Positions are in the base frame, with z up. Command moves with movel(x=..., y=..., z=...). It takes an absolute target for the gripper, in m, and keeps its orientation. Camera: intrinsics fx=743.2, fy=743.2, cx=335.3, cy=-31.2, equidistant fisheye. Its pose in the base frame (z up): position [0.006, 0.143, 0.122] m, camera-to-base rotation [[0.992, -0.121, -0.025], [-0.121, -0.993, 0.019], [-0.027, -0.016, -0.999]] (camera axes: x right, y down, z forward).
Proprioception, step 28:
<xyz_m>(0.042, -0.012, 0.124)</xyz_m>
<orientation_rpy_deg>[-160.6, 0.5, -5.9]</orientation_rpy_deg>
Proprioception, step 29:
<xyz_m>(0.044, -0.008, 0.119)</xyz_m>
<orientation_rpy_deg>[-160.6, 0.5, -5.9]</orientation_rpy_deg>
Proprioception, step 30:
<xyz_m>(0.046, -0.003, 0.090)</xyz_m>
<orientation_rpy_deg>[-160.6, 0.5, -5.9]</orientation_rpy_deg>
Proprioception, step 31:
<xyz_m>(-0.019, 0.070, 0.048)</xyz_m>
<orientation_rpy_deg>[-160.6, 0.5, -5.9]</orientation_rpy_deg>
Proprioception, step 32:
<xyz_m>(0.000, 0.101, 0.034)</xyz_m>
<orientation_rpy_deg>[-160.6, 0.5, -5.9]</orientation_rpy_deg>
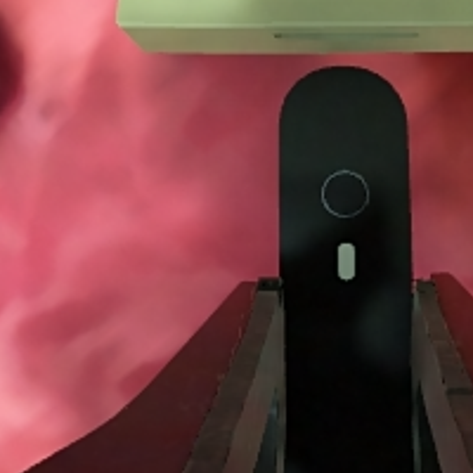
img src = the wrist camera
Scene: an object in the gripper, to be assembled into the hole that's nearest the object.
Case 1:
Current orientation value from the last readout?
[-160.6, 0.5, -5.9]
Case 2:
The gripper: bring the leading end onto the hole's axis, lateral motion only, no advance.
movel(x=0.001, y=0.103, z=0.040)
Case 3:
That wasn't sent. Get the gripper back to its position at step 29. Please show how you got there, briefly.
Now at (0.000, 0.101, 0.034)
Move by (0.044, -0.109, 0.085)
x: 0.000 + 0.044 = 0.044
y: 0.101 - 0.109 = -0.008
z: 0.034 + 0.085 = 0.119
So: movel(x=0.044, y=-0.008, z=0.119)
